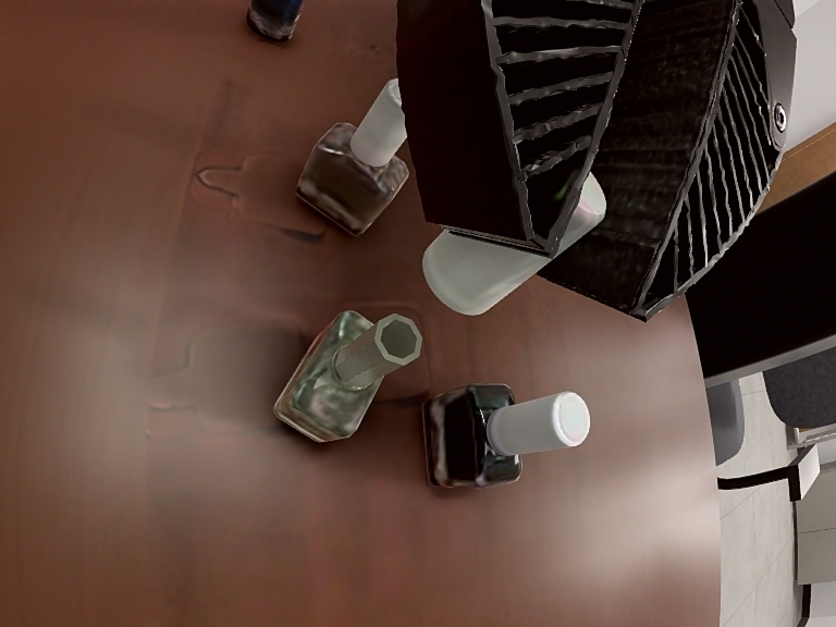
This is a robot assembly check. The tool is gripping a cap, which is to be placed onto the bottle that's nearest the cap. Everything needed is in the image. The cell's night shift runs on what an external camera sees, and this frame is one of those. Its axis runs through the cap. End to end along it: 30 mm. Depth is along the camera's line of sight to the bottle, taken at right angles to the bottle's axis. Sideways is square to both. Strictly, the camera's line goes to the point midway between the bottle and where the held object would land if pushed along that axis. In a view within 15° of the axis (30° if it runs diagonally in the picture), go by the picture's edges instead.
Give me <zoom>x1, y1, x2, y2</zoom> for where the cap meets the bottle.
<zoom>300, 200, 500, 400</zoom>
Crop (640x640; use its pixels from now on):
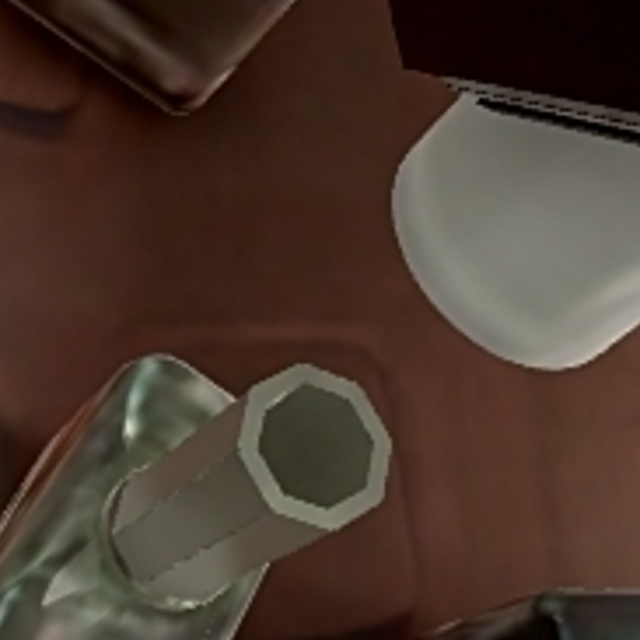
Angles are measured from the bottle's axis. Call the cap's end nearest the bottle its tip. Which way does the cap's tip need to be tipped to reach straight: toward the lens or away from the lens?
Away from the lens, by 5°.
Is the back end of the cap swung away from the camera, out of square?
Yes
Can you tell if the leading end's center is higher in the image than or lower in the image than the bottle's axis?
Higher
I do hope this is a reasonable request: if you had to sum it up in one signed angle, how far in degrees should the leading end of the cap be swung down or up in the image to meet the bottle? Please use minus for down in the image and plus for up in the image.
+5°
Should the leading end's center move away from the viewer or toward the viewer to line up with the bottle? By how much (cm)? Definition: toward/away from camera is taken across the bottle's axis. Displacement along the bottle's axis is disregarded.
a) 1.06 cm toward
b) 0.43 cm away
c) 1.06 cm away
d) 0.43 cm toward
d
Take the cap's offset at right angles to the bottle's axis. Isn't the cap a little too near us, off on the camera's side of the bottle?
No
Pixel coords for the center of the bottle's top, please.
[316, 445]
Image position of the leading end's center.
[512, 244]
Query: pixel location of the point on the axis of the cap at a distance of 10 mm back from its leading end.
[615, 151]
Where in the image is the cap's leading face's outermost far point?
[586, 199]
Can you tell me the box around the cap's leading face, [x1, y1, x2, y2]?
[392, 130, 622, 369]
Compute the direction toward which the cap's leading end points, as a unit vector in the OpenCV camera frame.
[-0.49, 0.44, 0.75]
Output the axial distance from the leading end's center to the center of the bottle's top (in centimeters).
2.34
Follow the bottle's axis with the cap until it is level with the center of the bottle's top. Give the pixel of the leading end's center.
[329, 374]
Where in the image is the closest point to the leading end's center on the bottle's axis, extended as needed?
[503, 328]
